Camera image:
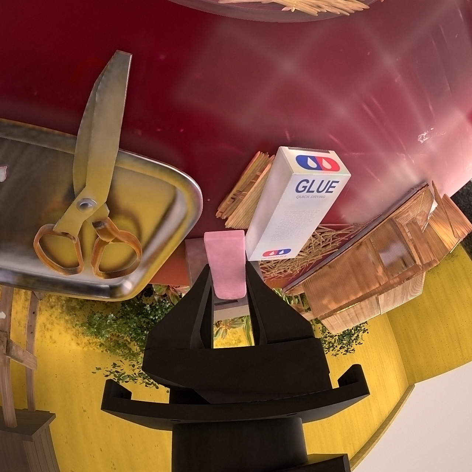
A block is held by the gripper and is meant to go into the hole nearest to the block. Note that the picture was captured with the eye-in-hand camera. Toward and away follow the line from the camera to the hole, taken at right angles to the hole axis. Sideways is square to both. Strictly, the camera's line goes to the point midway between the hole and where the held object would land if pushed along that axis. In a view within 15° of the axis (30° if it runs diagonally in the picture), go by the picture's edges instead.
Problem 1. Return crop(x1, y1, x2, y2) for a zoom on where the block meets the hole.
crop(200, 220, 310, 330)
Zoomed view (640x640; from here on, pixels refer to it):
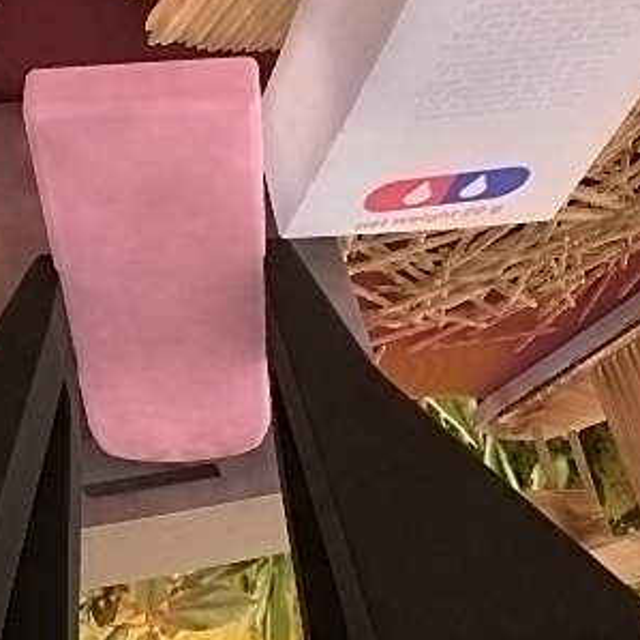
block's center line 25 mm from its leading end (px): [170, 334]
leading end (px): [183, 444]
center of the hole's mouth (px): [165, 457]
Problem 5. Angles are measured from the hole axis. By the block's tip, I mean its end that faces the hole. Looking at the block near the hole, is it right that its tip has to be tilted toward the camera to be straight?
No
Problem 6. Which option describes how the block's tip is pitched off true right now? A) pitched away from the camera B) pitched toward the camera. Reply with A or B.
B
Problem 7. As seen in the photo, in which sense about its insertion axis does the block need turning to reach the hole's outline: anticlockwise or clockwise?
anticlockwise
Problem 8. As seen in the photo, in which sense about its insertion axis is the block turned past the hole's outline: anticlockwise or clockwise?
clockwise
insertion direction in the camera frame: [-0.17, 0.55, 0.81]
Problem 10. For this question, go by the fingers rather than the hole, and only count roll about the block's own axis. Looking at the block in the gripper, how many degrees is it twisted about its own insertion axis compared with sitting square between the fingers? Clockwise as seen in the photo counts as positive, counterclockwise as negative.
2°
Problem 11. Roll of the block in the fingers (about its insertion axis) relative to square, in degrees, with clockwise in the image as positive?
2°
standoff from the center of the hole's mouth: 4.2 mm
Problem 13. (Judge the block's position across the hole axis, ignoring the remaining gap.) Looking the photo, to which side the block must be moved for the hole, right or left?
Left
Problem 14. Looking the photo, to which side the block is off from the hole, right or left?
Right
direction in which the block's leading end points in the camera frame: [0.05, 0.73, 0.68]
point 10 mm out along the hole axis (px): [176, 433]
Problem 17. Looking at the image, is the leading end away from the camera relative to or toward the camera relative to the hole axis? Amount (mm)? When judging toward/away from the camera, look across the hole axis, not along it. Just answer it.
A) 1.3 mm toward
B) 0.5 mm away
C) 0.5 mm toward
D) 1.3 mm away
D
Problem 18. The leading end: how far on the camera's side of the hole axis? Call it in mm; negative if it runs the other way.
-1.3
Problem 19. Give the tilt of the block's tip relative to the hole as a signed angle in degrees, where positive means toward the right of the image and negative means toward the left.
+17°
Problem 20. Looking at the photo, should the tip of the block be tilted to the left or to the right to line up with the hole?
To the left.
